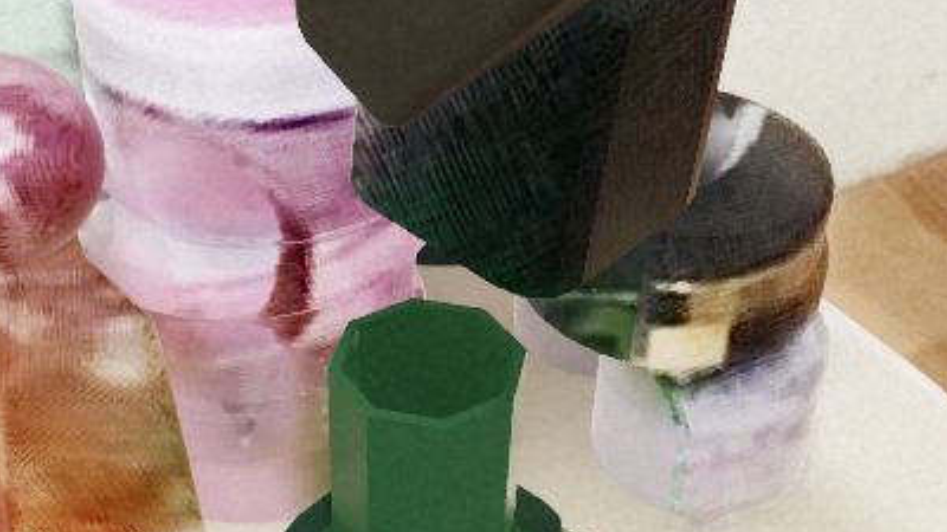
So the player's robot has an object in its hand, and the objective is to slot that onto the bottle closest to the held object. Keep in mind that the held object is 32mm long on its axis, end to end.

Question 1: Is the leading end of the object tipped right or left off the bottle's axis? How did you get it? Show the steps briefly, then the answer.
Leading end at (524, 182)
10 mm back along its center line: (536, 103)
If it were straight, that would be at (530, 99)
The difference has a component of 5.9 px right
At about 9.95 px/mm, that's 5.9 / 9.95 = 0.6 mm
Its top leans asin(0.6 / 10) = 3° that way, so its leading end points left
Answer: left
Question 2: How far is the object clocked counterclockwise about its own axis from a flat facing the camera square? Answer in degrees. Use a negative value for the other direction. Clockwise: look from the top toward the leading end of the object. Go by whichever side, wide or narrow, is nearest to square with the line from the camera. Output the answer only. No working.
-34
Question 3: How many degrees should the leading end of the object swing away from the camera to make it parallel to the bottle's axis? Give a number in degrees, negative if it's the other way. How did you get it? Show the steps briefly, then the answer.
Leading end at (524, 182)
10 mm back along its center line: (536, 103)
If it were straight, that would be at (530, 99)
The difference has a component of 2.6 px towards the camera
At about 5.06 px/mm, that's 2.6 / 5.06 = 0.5 mm
Its top leans asin(0.5 / 10) = 3° that way, so its leading end points away from the camera
Answer: -3
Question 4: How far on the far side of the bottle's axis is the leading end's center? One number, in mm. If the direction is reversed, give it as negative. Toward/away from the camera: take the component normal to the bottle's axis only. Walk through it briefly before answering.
Leading end at (524, 182), bottle at (428, 359)
Gap along the axis ≈ 28.7 mm
Pushed straight on, it lands at (510, 386)
Its miss has a component of 23.8 px towards the camera
Scale that way ≈ 5.6 px/mm
Offset = 23.8 / 5.6 = 4.2 mm
Answer: -4.2
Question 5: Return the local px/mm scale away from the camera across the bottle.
5.5
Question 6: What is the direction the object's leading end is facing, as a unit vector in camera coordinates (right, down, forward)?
[-0.11, 0.76, 0.64]
